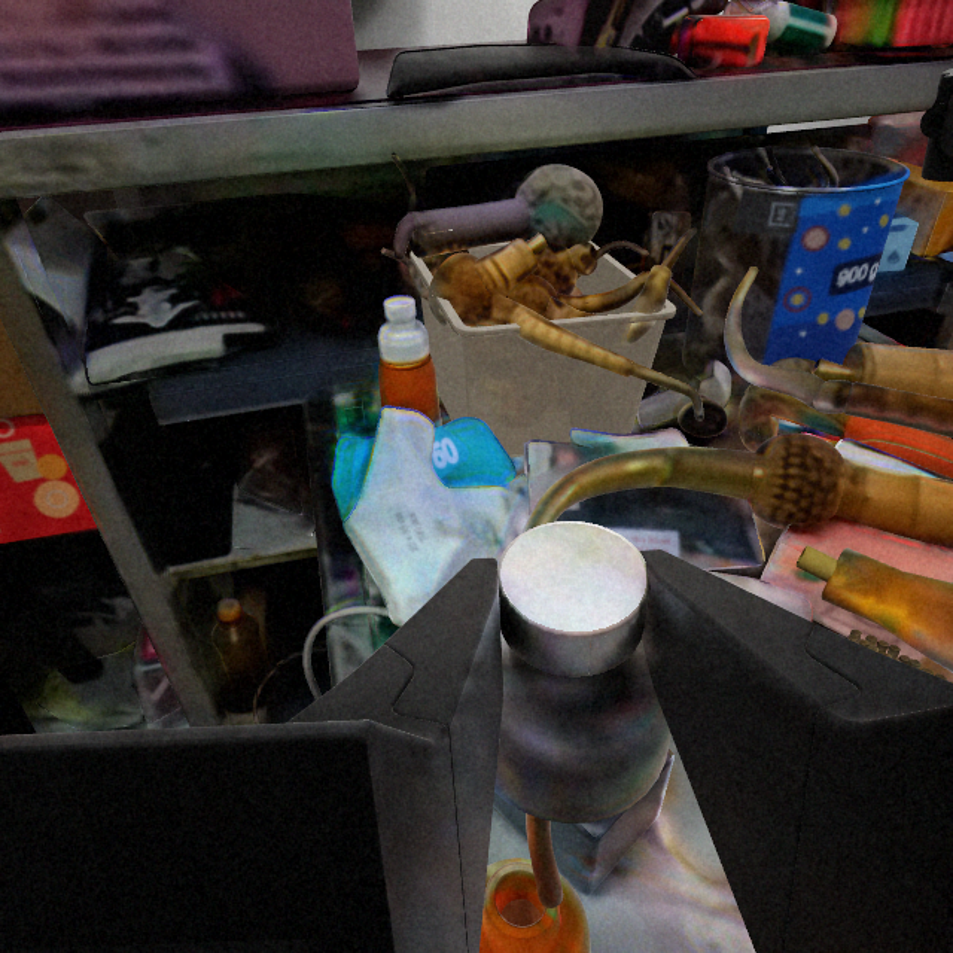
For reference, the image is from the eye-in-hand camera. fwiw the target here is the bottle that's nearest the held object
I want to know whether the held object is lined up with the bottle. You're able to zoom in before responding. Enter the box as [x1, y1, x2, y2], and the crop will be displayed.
[460, 783, 630, 953]
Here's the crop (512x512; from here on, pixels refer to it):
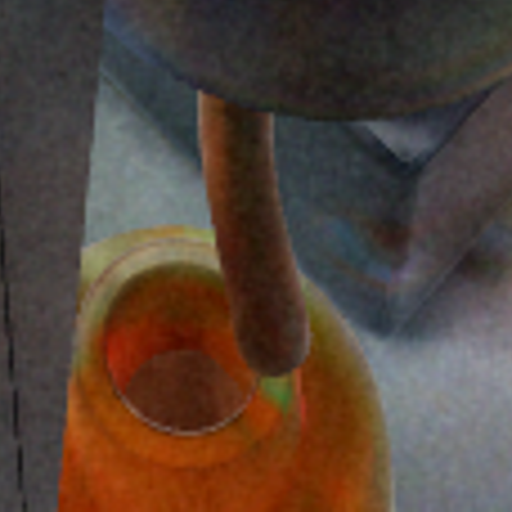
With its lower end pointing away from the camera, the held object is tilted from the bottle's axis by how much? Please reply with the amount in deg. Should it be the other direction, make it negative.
5
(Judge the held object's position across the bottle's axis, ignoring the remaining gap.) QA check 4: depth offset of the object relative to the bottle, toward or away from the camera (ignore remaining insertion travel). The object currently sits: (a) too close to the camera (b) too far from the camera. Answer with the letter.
a
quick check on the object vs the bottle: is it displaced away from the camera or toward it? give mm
toward the camera, 4.5 mm
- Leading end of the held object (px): (271, 338)
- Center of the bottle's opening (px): (183, 345)
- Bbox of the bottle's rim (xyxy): [106, 266, 260, 431]
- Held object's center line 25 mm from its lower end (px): (276, 221)
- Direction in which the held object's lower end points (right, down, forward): [0.05, 0.76, 0.64]
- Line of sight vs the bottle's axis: 23 deg
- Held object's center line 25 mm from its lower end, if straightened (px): (278, 196)
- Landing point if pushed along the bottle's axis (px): (268, 404)
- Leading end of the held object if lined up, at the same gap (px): (182, 278)
